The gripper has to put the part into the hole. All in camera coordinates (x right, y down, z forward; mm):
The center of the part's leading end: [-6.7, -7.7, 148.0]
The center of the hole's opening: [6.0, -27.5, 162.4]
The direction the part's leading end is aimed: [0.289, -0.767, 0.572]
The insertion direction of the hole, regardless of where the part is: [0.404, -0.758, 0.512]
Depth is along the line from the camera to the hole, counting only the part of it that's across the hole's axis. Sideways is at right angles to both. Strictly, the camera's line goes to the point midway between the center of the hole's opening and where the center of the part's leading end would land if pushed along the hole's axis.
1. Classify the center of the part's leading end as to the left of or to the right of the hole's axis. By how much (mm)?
1.9 mm left
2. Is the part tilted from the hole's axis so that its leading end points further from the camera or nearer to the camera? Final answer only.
Further
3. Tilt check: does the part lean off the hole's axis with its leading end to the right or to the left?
Left
